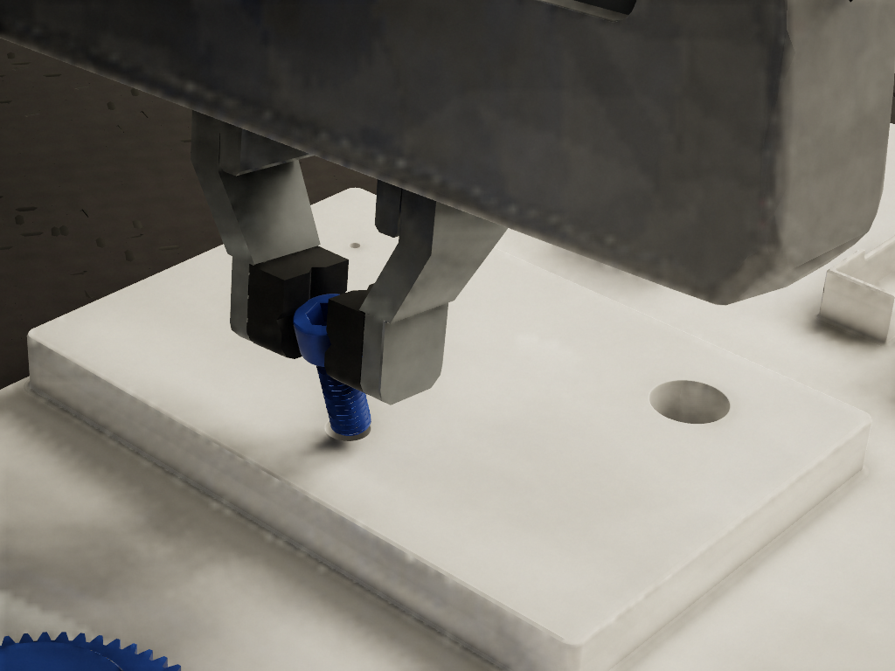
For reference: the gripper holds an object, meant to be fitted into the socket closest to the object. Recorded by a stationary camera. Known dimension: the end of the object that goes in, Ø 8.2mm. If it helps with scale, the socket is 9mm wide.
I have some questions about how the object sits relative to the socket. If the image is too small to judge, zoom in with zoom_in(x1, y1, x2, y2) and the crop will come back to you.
zoom_in(290, 340, 450, 500)
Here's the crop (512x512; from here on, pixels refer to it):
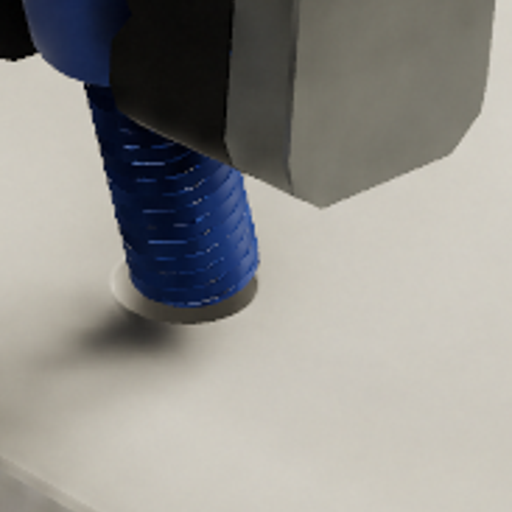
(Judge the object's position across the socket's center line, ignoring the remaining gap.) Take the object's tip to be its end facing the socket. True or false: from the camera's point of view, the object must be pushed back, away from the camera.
True
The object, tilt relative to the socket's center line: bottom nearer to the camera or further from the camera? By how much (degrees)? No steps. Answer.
further, 9°
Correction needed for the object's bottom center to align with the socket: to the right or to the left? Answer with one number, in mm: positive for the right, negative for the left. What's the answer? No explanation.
-0.7
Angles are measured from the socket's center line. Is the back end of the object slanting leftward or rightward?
It slants leftward.
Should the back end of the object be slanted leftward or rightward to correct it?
It should be slanted rightward.
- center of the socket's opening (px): (184, 282)
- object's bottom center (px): (195, 268)
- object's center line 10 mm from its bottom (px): (167, 148)
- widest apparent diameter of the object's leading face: 132 px
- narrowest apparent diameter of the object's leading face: 86 px
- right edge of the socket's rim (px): (256, 284)
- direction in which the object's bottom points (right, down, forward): [0.14, 0.76, 0.63]
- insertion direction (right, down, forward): [-0.05, 0.86, 0.51]
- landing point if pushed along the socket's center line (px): (194, 317)
